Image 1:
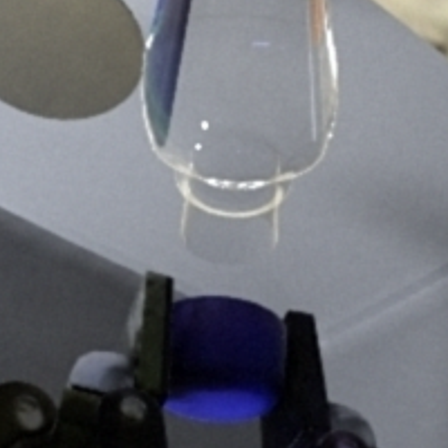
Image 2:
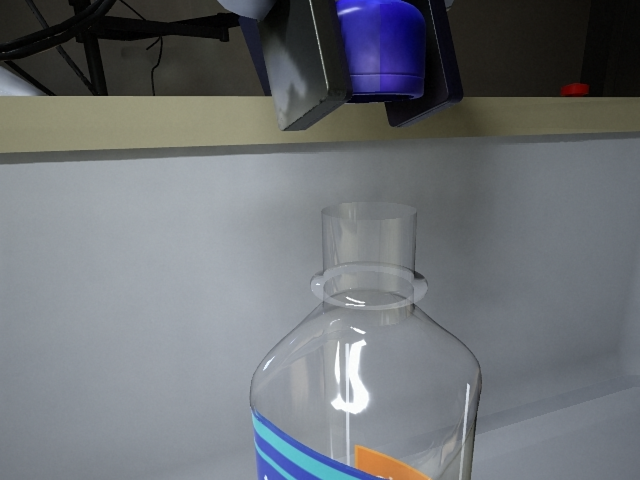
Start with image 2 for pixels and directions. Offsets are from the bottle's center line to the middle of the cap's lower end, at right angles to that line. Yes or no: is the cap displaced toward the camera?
No
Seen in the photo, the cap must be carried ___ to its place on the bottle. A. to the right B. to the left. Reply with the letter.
A
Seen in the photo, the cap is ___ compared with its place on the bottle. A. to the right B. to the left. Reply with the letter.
B
